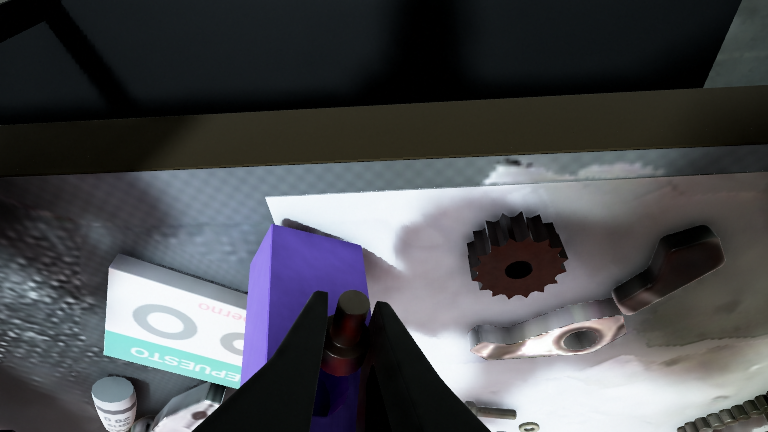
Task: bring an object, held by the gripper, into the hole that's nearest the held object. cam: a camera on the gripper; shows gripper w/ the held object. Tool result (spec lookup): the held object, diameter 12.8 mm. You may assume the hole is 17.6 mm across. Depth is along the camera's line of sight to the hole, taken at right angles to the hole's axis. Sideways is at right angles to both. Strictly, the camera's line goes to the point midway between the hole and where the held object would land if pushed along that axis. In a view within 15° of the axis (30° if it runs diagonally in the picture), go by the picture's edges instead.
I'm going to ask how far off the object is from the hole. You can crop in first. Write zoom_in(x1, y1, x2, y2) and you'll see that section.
zoom_in(250, 252, 430, 432)
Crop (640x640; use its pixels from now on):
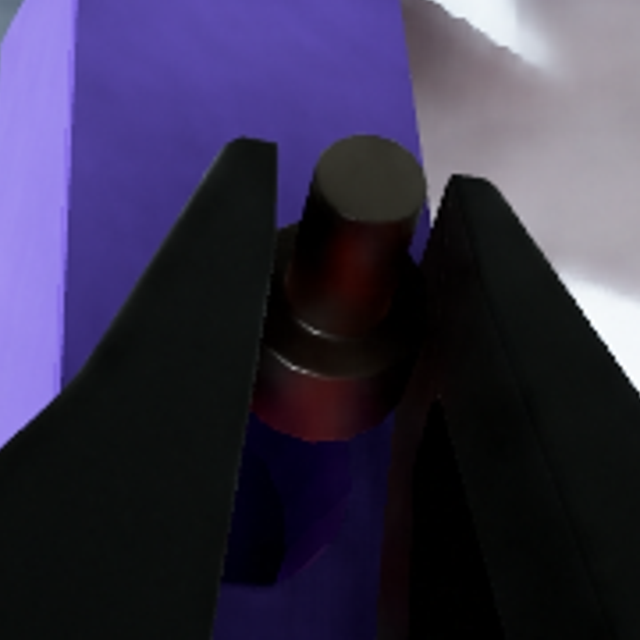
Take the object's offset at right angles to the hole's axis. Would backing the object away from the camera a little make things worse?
Yes
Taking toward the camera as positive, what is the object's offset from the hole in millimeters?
-1.5 mm
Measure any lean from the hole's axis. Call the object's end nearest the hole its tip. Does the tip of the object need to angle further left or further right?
Further left
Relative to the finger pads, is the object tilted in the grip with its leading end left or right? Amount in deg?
right, 1 degree
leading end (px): [317, 358]
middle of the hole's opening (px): [241, 459]
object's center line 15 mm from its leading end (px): [358, 223]
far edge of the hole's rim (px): [312, 383]
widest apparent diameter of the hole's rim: 247 px
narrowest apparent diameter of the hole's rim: 216 px
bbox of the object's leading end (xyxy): [224, 280, 409, 444]
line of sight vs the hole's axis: 32 degrees
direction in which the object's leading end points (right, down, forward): [-0.23, 0.77, 0.60]
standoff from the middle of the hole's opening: 1.27 cm
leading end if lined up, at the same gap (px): [315, 382]
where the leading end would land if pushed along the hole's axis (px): [245, 436]
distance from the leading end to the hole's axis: 0.18 cm
